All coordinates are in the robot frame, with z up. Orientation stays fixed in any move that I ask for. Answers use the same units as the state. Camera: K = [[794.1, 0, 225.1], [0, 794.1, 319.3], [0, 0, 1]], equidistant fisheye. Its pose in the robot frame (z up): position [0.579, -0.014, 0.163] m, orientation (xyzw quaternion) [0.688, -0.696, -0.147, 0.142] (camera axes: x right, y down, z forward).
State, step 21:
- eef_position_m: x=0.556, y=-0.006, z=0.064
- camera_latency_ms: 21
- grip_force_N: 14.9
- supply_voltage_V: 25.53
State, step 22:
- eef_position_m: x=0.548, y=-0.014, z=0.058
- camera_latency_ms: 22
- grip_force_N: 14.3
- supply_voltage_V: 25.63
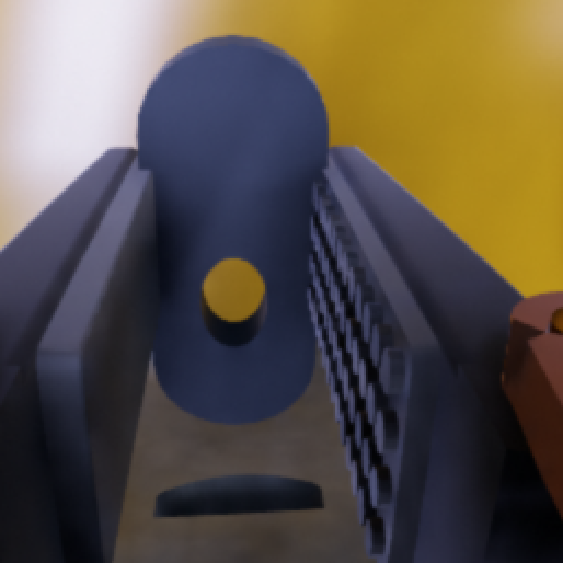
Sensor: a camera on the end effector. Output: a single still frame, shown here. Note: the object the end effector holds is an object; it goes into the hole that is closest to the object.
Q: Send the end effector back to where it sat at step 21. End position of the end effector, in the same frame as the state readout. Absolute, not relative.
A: x=0.556, y=-0.006, z=0.064
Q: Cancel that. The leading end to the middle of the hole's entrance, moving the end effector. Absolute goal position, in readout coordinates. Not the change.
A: x=0.531, y=-0.015, z=0.056
